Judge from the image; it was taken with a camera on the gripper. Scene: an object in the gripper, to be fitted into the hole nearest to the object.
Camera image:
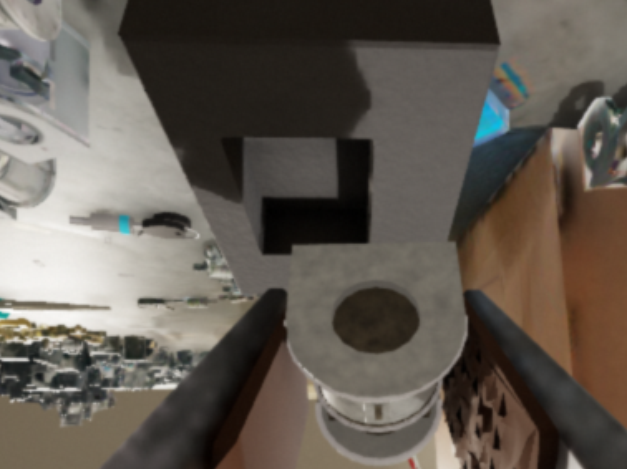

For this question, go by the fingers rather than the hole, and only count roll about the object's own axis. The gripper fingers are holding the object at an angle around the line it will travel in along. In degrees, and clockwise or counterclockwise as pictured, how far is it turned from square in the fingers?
2 degrees, counterclockwise
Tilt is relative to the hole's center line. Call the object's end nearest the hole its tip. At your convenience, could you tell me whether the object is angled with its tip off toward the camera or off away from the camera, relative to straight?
Away
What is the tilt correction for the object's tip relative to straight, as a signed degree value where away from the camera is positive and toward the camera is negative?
-5°
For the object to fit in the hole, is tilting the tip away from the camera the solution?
No
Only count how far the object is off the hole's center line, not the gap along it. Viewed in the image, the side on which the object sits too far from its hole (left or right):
Right
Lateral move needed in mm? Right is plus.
-15.5 mm
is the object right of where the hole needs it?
yes
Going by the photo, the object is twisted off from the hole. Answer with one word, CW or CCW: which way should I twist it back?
CW
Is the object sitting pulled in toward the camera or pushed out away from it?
Pulled in toward the camera, 10.2 mm.
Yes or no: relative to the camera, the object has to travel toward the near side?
No
